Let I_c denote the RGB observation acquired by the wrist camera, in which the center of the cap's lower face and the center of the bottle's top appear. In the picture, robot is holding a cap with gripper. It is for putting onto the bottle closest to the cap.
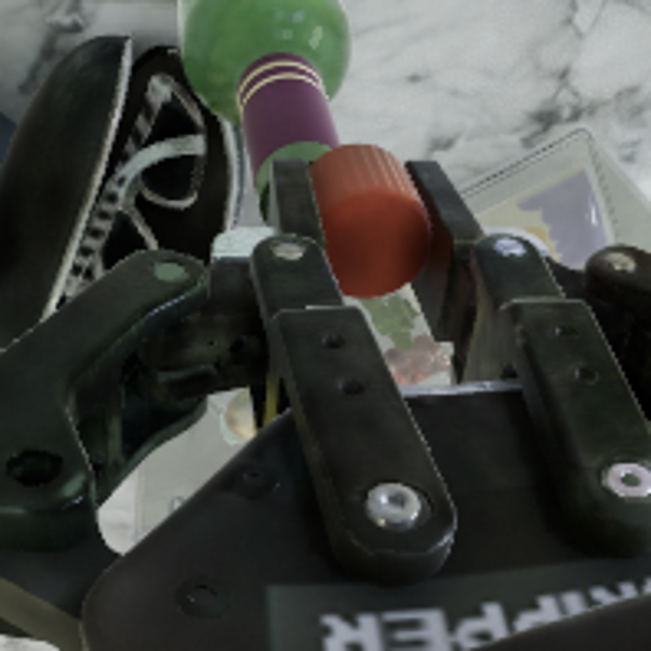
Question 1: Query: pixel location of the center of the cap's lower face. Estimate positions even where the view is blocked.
[353, 195]

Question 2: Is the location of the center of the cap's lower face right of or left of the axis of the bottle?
right

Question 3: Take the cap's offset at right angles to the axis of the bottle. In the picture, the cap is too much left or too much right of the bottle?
Too much right

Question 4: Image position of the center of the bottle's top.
[307, 202]

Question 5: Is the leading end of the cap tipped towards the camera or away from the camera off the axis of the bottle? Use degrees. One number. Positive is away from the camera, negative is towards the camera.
+10.3

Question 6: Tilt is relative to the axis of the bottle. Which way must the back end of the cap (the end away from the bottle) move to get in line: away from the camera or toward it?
Away from the camera

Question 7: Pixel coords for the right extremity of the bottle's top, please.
[354, 187]

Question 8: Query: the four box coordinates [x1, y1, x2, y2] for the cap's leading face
[296, 142, 409, 245]

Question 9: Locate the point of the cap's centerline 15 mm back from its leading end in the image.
[366, 230]

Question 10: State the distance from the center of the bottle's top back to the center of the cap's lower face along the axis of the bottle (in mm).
3.2
